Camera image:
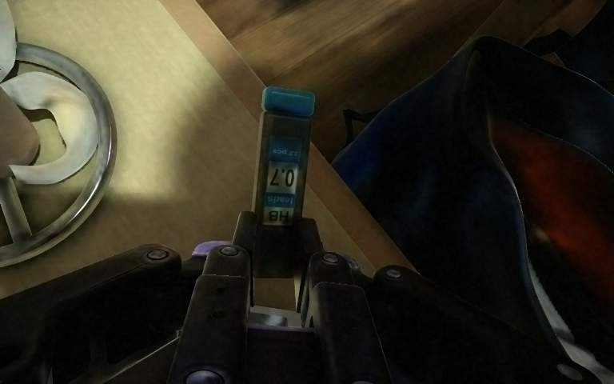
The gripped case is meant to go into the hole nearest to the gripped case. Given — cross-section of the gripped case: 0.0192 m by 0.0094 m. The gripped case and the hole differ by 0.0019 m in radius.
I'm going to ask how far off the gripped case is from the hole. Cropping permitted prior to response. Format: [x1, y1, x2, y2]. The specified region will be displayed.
[130, 44, 470, 384]
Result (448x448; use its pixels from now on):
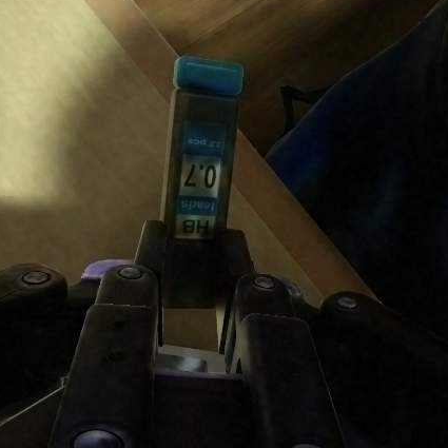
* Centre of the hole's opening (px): (171, 364)
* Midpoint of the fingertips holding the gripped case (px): (192, 252)
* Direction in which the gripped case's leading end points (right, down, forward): [-0.11, 0.98, 0.15]
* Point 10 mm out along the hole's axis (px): (177, 333)
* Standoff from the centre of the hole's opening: 19.6 mm
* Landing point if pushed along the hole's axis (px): (173, 364)
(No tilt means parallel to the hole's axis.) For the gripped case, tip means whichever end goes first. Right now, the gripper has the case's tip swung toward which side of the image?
Right
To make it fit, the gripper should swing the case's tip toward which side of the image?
Left
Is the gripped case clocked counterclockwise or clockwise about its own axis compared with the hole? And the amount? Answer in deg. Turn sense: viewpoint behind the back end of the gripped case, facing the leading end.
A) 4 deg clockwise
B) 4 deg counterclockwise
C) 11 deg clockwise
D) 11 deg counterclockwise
D
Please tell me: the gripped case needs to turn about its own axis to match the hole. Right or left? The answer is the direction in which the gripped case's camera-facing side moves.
Left
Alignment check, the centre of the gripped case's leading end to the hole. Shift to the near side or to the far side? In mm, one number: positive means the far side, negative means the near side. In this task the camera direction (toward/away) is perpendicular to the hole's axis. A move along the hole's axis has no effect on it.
0.0
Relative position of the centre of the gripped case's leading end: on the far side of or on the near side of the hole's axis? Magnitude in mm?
0.0 mm
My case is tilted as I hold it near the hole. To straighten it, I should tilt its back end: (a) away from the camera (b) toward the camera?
a
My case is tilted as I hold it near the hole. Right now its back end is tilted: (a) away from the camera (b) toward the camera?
b
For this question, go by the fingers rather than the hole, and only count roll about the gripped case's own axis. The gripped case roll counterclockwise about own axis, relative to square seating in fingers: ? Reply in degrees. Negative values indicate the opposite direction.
12
